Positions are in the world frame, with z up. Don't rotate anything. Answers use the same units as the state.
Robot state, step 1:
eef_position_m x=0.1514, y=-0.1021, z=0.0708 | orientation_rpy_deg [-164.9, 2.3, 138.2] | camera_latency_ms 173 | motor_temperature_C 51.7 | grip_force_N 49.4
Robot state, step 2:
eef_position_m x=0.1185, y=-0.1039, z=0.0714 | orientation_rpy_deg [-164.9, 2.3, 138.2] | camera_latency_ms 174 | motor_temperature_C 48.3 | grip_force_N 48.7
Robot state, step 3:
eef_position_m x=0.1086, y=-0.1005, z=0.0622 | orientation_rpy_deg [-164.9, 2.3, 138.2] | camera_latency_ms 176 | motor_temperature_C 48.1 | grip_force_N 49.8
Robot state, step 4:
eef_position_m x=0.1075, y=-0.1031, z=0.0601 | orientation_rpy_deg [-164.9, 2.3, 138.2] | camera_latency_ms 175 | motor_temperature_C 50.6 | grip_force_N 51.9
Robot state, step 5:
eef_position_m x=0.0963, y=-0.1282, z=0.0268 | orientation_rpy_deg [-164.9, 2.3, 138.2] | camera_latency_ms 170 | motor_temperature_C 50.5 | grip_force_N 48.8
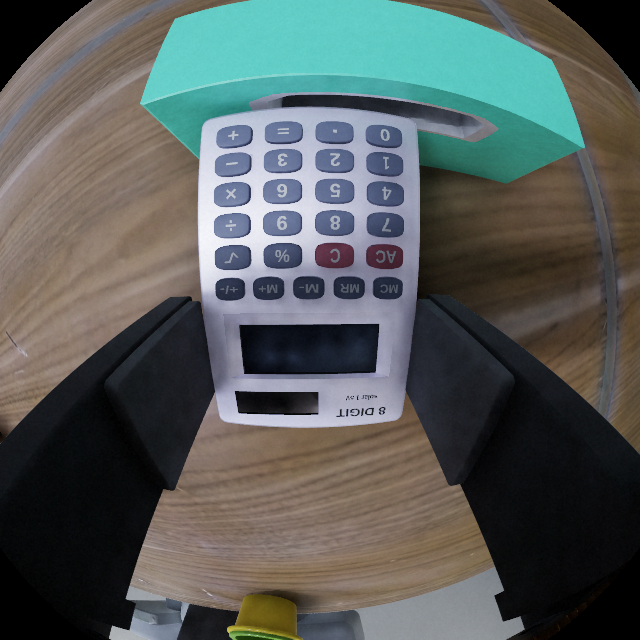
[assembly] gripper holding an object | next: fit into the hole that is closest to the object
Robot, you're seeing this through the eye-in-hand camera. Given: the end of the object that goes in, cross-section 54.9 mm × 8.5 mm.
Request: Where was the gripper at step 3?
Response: x=0.1086, y=-0.1005, z=0.0622
